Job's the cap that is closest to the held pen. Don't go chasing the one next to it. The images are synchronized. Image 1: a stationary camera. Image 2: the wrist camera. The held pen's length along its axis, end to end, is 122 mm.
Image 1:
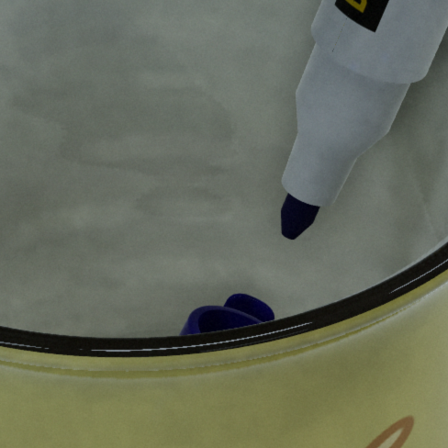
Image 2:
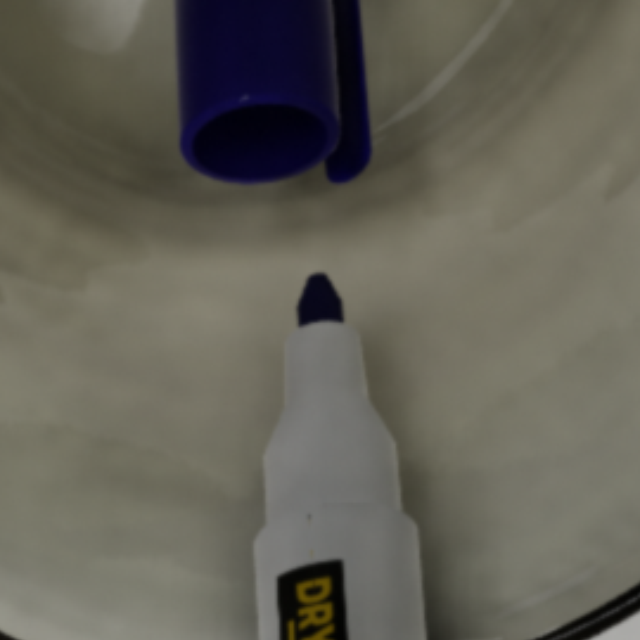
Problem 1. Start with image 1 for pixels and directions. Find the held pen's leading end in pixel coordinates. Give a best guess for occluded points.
(287, 238)
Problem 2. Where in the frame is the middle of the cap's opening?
(245, 342)
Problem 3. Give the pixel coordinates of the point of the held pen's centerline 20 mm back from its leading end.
(344, 106)
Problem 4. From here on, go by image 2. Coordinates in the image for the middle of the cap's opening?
(259, 142)
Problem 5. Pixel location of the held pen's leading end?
(317, 274)
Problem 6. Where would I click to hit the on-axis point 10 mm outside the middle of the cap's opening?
(264, 237)
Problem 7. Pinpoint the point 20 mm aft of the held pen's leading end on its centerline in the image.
(330, 458)
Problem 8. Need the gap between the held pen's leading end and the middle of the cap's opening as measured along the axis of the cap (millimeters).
13
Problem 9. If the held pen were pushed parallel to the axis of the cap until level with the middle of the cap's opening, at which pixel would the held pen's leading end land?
(310, 149)
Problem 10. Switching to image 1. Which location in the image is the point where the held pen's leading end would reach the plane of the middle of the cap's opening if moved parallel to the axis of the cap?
(241, 320)
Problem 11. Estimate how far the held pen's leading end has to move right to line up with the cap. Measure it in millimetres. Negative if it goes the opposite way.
2
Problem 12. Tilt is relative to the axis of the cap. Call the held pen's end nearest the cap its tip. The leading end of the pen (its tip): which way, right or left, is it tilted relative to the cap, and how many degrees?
Right, 5°
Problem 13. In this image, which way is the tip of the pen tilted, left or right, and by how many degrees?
Right, 5 degrees
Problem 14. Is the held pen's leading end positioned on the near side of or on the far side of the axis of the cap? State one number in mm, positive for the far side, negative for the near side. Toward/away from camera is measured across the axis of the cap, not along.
5
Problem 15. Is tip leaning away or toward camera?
away
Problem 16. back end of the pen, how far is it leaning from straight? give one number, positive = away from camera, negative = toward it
-4°
